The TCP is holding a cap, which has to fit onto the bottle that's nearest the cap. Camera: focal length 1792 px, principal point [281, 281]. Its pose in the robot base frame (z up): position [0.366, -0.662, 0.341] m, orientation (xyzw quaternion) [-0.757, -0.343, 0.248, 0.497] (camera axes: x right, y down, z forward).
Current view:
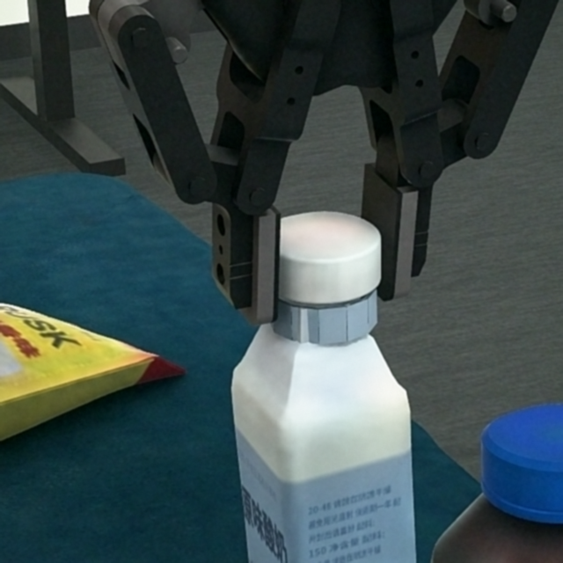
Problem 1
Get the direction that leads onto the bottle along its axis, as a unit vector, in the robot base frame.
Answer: [0.00, 0.00, -1.00]
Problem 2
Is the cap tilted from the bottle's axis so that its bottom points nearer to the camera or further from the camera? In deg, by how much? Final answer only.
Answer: Further, 2.7°
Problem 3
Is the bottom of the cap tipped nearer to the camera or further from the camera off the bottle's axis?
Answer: Further
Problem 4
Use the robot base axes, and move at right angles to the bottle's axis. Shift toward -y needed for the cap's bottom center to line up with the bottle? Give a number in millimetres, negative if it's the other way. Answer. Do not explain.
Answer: 1.2
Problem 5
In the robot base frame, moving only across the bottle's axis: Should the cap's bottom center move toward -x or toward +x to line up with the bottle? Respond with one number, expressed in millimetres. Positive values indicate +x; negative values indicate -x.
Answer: 1.9
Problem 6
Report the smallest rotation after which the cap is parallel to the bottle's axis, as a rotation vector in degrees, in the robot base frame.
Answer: [-1, -3, 0]
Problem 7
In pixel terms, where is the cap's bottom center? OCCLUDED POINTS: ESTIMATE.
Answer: [320, 277]
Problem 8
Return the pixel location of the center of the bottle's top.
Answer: [321, 288]
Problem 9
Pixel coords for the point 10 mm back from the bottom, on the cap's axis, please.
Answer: [320, 247]
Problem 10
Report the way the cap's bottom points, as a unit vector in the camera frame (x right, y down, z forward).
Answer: [0.01, 0.90, 0.43]
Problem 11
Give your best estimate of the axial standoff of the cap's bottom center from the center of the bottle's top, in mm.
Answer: 2.5 mm
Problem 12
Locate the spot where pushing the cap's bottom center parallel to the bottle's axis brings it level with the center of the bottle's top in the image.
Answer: [320, 285]
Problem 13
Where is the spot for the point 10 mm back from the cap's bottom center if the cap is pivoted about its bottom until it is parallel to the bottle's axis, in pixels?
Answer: [319, 246]
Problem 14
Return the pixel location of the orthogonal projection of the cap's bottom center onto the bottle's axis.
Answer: [321, 280]
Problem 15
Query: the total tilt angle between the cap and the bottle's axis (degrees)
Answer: 3.1°
